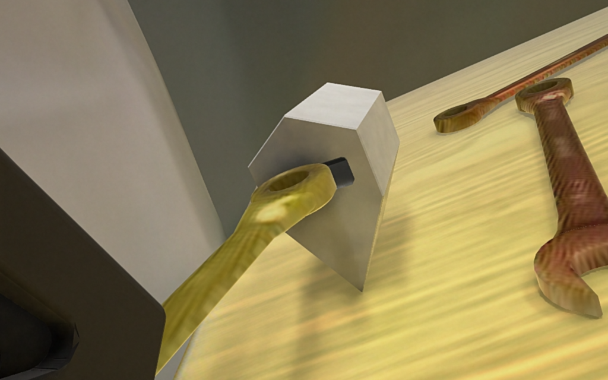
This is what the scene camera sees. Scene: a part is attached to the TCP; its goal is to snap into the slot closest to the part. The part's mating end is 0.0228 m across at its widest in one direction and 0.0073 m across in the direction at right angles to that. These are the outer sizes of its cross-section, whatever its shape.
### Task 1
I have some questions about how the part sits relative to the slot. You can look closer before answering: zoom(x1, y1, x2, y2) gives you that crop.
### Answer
zoom(190, 100, 450, 360)
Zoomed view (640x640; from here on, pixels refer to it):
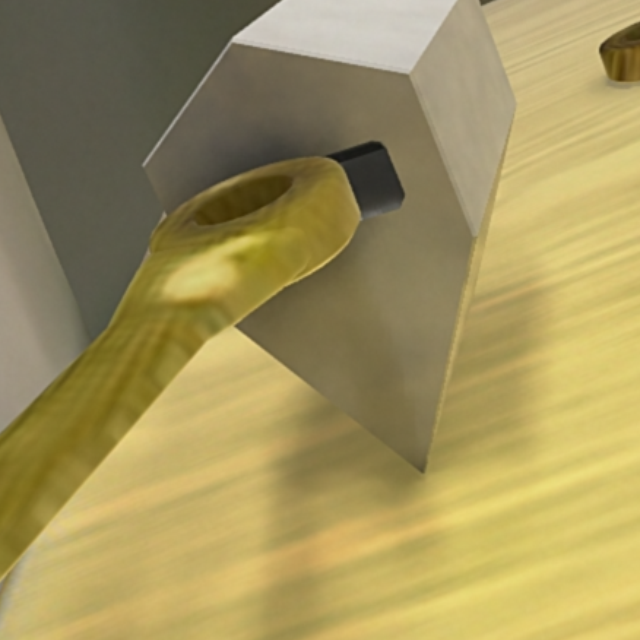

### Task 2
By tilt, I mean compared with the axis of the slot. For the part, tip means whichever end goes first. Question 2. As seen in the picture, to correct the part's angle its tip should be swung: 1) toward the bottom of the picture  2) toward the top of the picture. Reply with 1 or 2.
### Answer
1

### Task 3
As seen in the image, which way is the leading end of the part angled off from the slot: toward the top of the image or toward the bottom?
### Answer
top

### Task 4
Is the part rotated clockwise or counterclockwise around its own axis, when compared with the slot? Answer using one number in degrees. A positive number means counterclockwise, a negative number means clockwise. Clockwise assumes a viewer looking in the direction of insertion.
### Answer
-3

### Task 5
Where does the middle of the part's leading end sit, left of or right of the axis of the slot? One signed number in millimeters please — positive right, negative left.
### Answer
-0.8

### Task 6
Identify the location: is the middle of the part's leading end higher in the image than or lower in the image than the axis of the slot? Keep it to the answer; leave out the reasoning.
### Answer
Higher

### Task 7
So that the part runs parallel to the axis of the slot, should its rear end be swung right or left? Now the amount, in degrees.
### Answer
Right, 7°

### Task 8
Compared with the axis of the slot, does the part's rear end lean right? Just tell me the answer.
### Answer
No

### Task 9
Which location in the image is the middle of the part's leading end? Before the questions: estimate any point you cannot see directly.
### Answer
x=295, y=185

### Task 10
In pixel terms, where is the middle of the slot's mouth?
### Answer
x=302, y=201

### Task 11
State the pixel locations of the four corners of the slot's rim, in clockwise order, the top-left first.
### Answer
x=201, y=196, x=381, y=137, x=410, y=205, x=230, y=258

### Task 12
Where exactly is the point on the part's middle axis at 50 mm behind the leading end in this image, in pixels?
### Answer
x=52, y=446

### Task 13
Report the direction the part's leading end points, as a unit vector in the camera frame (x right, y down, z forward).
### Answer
[0.40, -0.45, 0.80]

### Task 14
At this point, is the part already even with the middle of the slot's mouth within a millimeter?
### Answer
Yes

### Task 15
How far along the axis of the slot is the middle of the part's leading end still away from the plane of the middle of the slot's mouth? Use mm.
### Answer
0.3 mm

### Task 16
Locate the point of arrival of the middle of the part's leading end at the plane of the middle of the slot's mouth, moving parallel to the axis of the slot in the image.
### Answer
x=296, y=184

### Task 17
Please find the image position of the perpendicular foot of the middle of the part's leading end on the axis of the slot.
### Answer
x=301, y=202

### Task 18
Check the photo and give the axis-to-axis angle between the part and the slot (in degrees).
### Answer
8°
